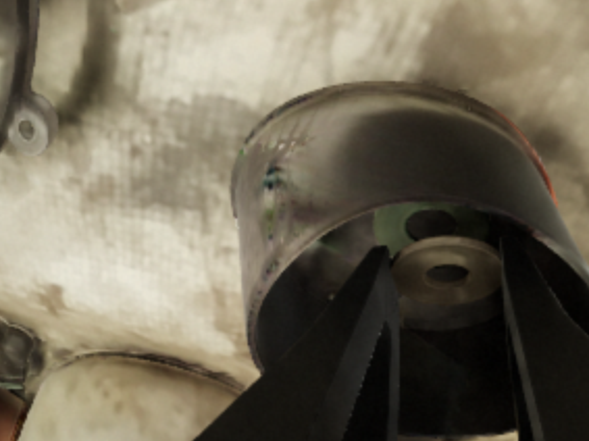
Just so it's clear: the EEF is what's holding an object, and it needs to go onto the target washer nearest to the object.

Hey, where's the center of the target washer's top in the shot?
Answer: (432, 228)
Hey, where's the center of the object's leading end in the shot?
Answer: (447, 268)
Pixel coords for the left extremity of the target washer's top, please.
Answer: (373, 228)
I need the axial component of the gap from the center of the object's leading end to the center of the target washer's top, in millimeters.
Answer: 15 mm
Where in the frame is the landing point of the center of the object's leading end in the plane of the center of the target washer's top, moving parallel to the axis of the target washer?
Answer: (446, 219)
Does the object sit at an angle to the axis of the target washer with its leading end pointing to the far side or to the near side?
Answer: near side
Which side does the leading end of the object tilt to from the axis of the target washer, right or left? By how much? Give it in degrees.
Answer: left, 1°
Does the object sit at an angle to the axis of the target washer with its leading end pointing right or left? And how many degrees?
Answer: left, 1°
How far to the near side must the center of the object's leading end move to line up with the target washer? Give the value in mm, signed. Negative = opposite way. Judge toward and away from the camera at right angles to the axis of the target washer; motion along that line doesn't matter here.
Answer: -2
